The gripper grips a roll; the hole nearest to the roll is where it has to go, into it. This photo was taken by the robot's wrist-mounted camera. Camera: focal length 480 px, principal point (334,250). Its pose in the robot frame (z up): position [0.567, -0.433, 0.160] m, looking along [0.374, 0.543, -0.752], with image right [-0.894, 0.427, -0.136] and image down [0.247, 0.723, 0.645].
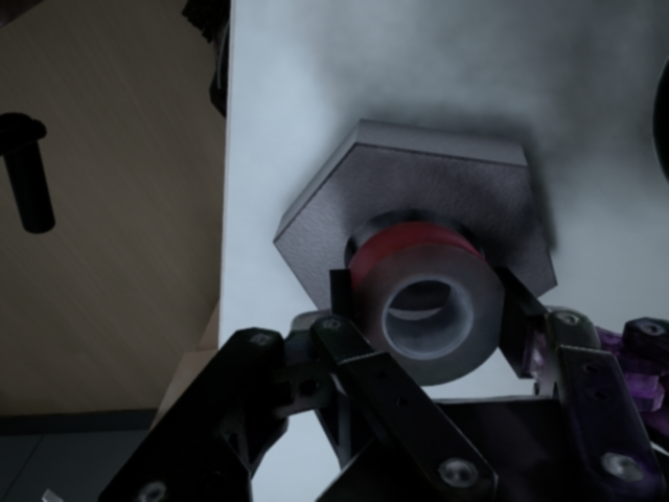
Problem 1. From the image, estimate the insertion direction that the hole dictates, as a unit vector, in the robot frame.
[0.00, 0.00, -1.00]

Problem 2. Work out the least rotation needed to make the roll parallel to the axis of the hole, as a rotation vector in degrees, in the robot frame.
[-15, 17, 0]

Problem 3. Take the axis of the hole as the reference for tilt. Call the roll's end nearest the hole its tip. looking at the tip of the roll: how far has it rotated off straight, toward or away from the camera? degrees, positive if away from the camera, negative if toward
+20.2°

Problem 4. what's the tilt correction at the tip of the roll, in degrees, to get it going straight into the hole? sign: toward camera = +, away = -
+20.2°

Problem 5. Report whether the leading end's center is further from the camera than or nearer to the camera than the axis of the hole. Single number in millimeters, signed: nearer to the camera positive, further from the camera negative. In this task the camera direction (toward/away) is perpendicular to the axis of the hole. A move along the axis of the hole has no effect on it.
0.6

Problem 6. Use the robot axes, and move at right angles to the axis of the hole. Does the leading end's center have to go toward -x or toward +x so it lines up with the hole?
+x
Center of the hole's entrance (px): (412,264)
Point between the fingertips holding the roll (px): (415,290)
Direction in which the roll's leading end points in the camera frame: [-0.02, -0.34, 0.94]
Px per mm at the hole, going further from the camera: 1.9
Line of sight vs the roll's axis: 26.3°
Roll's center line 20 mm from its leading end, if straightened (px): (414,328)
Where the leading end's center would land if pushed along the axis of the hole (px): (415,263)
